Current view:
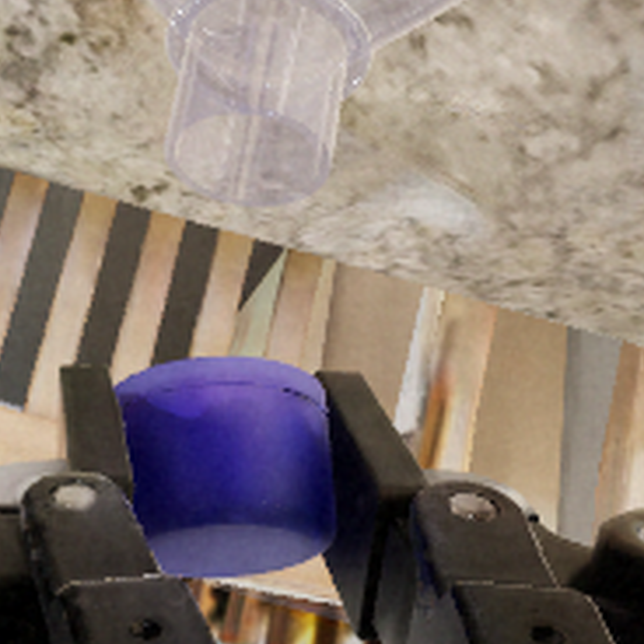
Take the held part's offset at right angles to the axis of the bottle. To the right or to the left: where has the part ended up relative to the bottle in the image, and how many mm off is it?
To the right, 2 mm

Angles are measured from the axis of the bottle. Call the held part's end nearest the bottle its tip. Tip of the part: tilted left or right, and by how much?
Left by 13°

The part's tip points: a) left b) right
a

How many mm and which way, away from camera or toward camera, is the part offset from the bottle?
5 mm away from the camera.

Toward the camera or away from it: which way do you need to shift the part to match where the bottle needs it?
Toward
